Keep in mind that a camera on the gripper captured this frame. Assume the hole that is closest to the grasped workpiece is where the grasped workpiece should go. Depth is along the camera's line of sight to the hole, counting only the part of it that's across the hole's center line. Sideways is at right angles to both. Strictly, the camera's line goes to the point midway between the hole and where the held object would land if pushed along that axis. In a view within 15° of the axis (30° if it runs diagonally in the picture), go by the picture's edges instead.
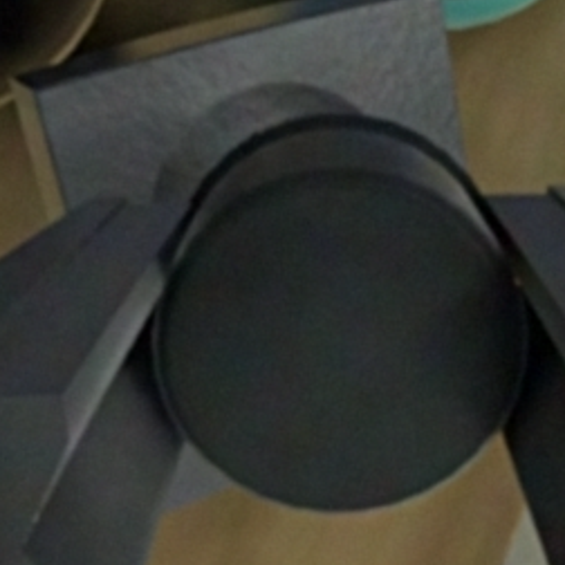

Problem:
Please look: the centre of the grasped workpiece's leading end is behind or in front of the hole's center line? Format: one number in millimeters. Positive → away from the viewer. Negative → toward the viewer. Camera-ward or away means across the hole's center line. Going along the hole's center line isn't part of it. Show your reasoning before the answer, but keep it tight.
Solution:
Leading end at [336, 275], hole at [280, 216]
Gap along the axis ≈ 31.8 mm
Pushed straight in, it lands at [245, 220]
Its miss has a component of 28.0 px toward the viewer
Scale that way ≈ 6.34 px/mm
Offset = 28.0 / 6.34 = 4.4 mm
=> -4.4
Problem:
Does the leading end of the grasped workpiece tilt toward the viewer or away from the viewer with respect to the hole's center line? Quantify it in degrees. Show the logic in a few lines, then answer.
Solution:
Leading end at [336, 275]
20 mm back along its center line: [340, 336]
If it were straight, that would be at [420, 327]
The difference has a component of 55.7 px toward the viewer
At about 8.71 px/mm, that's 55.7 / 8.71 = 6.4 mm
Its back end leans asin(6.4 / 20) = 19° that way, so its leading end points away from the viewer
=> Away, 19°
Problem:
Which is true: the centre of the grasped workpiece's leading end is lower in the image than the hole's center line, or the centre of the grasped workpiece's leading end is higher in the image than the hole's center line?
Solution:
Lower
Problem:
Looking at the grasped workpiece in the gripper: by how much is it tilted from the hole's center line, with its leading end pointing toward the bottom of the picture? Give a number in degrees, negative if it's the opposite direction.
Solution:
-14
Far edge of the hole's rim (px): [380, 275]
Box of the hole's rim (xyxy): [149, 82, 400, 344]
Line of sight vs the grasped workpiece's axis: 17°
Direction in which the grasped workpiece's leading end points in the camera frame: [-0.09, -0.40, 0.91]
